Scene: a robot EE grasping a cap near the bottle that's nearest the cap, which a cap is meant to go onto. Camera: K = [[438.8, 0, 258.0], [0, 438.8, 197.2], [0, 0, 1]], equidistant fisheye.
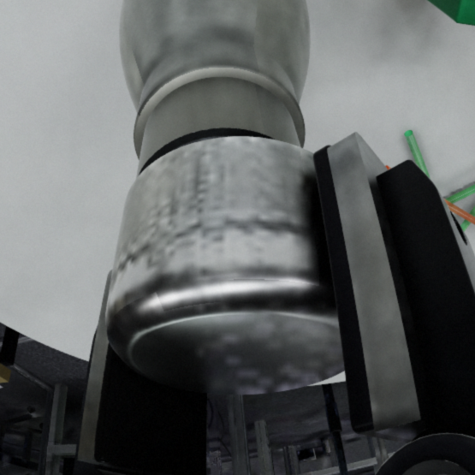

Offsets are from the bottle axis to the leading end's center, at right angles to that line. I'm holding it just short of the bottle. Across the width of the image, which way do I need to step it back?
To the left.
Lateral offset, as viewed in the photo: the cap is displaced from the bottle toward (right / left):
Right
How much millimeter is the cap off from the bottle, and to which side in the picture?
3 mm to the right
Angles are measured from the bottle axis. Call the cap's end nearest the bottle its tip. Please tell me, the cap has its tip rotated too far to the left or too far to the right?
Too far to the right.
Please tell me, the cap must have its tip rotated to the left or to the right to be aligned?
To the left.
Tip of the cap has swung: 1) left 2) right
2
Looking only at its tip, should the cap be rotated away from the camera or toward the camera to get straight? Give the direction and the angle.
Away from the camera, 5°
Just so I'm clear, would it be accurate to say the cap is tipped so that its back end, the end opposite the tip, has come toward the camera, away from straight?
No
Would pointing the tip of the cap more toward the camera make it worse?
Yes
